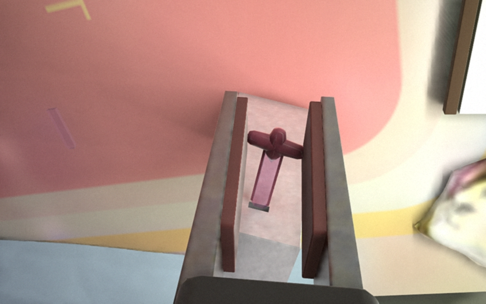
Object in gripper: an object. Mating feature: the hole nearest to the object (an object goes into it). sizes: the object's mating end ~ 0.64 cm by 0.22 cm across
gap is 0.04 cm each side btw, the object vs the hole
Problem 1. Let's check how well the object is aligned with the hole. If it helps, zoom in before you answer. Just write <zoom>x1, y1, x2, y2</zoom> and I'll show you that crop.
<zoom>210, 120, 310, 220</zoom>
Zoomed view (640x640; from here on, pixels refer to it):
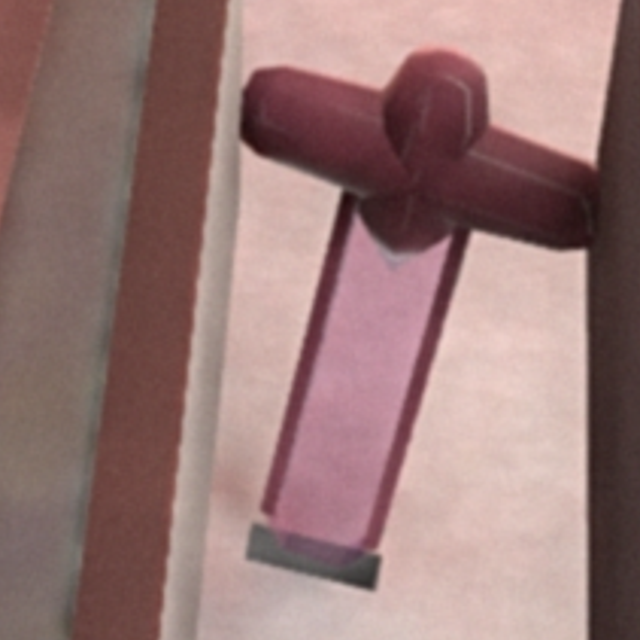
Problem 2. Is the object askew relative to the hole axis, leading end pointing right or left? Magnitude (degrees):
1° right
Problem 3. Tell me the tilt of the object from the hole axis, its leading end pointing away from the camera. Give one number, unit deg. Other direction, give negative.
0
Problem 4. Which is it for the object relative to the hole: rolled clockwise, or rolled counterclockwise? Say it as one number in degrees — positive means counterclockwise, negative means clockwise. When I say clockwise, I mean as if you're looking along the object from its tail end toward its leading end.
-7
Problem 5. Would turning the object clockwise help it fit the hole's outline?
No.
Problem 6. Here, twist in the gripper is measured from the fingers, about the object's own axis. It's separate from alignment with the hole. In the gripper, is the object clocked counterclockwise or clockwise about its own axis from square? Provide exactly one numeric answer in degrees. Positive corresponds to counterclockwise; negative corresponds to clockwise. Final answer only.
-12
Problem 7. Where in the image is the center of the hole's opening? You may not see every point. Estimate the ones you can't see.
(313, 557)
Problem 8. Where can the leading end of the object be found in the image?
(315, 546)
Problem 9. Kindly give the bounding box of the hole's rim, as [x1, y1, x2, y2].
[244, 522, 382, 592]
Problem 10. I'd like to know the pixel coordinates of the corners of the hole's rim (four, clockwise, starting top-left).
(251, 522), (382, 555), (376, 592), (244, 559)
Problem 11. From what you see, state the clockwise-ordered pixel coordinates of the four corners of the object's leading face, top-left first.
(269, 517), (370, 551), (361, 575), (259, 541)
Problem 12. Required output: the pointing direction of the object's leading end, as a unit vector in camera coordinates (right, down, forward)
[-0.18, 0.79, 0.59]
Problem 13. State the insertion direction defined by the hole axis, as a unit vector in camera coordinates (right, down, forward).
[-0.19, 0.79, 0.59]
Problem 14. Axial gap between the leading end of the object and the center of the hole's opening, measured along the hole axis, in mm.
0.8 mm
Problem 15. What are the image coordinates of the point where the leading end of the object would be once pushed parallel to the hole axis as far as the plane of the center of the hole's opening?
(312, 557)
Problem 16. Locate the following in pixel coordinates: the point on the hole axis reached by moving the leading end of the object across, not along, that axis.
(317, 545)
